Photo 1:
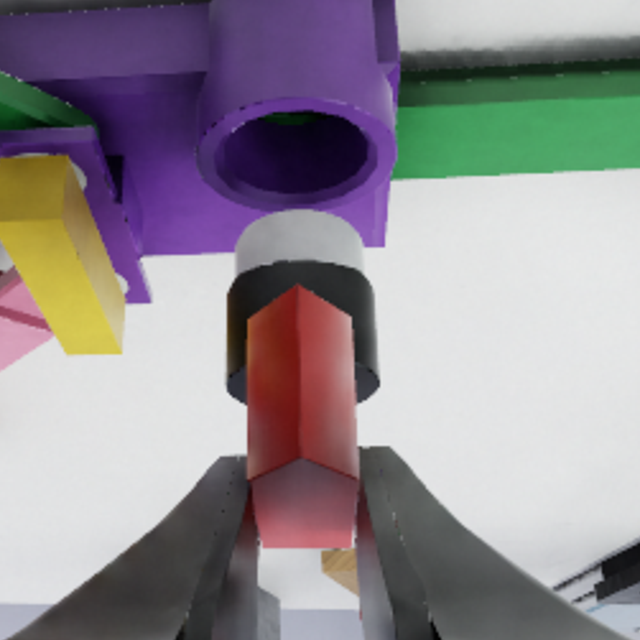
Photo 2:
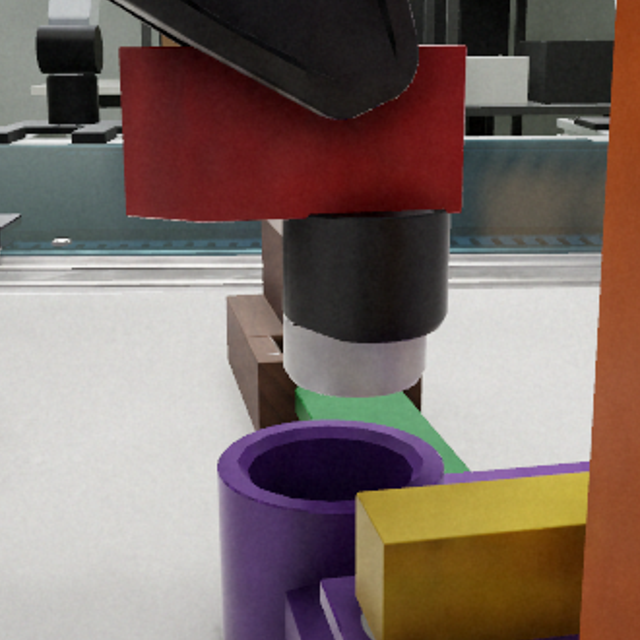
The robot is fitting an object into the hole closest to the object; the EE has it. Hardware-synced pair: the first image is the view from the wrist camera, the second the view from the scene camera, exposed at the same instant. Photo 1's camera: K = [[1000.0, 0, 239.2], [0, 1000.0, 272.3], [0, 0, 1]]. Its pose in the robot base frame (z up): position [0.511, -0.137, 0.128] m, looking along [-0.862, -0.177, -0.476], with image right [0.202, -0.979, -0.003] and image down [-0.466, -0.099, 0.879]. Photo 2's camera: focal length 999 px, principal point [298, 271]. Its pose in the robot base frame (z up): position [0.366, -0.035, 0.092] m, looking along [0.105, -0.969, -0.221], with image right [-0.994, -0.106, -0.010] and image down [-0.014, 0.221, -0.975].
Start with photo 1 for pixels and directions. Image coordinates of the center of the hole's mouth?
[296, 161]
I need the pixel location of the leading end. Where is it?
[298, 238]
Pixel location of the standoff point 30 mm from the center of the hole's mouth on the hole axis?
[300, 321]
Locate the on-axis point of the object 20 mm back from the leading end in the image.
[301, 348]
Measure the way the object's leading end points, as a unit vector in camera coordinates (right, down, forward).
[0.01, -0.88, 0.47]
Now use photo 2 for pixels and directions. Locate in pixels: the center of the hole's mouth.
[330, 460]
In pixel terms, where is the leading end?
[354, 376]
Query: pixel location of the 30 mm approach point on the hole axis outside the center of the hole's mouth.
[329, 265]
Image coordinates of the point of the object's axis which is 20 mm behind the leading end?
[355, 244]
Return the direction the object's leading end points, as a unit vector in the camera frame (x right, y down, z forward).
[0.01, 0.97, 0.23]
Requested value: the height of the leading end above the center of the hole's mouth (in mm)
13.0
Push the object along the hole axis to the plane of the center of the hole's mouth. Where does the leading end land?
[354, 458]
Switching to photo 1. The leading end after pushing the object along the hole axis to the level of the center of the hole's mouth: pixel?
[296, 173]
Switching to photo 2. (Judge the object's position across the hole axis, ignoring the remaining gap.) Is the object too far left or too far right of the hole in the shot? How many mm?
Right, 3.6 mm
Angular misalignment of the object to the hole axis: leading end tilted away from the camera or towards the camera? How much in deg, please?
0°
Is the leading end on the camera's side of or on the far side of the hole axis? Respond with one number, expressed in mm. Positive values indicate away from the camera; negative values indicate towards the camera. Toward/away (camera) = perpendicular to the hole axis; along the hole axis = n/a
0.8
